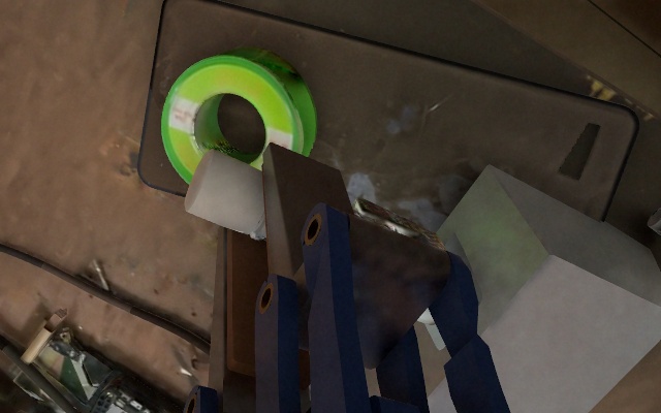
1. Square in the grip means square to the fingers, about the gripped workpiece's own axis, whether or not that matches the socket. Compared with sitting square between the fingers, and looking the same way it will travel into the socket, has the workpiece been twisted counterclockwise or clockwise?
counterclockwise
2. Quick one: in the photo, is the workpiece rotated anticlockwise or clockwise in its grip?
It's rotated anticlockwise in its grip.
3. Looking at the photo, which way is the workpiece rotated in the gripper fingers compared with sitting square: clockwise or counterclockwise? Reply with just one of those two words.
counterclockwise
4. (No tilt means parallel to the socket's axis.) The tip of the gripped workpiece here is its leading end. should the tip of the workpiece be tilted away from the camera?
yes
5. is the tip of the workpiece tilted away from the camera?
no
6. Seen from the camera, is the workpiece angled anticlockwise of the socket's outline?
Yes
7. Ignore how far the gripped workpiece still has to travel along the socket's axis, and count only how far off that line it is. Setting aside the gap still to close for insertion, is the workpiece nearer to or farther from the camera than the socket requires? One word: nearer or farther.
farther
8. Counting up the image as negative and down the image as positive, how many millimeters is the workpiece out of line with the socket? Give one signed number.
-2 mm
